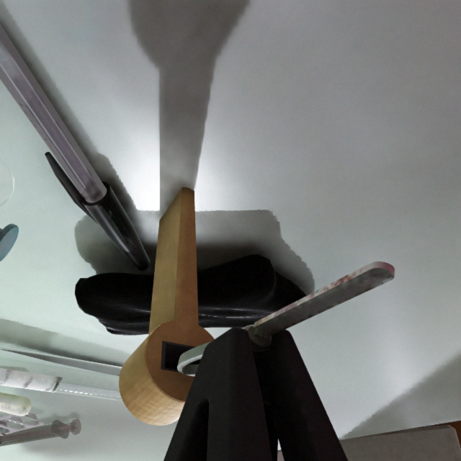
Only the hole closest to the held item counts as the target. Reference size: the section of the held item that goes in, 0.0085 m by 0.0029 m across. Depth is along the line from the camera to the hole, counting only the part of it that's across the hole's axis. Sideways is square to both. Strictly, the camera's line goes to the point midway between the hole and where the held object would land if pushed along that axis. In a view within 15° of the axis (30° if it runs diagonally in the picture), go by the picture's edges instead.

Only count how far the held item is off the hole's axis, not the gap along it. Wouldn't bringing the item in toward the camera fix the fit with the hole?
No
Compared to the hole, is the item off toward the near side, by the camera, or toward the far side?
Toward the near side, 5.9 mm.
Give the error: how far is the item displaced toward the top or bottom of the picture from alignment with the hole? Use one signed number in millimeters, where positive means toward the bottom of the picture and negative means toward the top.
+2.0 mm
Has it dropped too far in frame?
Yes
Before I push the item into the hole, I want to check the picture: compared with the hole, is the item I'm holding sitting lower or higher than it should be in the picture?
lower
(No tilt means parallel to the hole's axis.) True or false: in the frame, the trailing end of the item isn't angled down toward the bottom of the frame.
False
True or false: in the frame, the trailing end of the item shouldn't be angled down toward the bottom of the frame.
True
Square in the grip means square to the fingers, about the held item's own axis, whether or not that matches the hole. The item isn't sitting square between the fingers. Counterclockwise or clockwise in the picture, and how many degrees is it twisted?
Clockwise, 11°
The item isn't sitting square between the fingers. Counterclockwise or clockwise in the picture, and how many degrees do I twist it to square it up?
Counterclockwise, 11°
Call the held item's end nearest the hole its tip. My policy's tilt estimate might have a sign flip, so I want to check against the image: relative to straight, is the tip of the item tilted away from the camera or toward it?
The tip is tilted away from the camera.
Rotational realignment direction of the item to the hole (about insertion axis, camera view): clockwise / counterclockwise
counterclockwise
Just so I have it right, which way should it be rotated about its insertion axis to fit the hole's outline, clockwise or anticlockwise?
Anticlockwise
